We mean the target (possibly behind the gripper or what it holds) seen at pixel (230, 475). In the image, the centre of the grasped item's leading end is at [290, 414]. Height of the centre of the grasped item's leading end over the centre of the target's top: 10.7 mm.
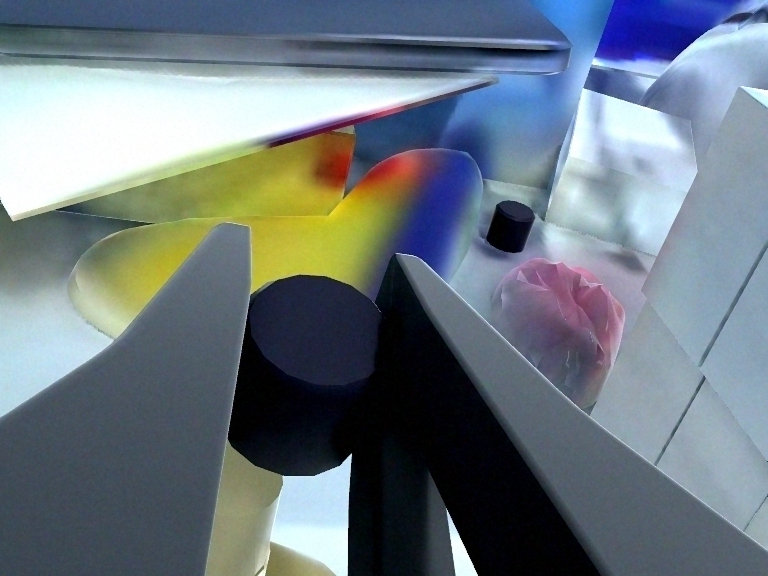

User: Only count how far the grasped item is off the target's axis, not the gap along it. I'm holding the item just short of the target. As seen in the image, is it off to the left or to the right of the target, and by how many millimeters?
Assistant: To the right, 4.9 mm

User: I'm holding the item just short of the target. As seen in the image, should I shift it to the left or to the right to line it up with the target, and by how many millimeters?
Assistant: To the left, 4.9 mm

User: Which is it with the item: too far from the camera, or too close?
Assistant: Too close to the camera, 0.6 mm.

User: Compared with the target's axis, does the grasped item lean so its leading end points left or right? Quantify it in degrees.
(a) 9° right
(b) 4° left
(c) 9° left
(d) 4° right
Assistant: b

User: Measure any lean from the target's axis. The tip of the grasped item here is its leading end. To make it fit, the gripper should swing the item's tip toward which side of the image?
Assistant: Right

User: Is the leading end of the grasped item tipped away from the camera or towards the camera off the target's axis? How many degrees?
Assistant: away, 13°

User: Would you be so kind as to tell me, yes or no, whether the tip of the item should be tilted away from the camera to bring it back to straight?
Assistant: No
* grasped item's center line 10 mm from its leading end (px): [311, 354]
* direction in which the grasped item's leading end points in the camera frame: [-0.27, 0.67, 0.69]
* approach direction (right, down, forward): [-0.22, 0.82, 0.53]
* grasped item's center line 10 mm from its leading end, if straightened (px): [307, 337]
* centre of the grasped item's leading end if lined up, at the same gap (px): [243, 401]
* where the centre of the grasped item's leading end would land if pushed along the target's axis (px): [274, 487]
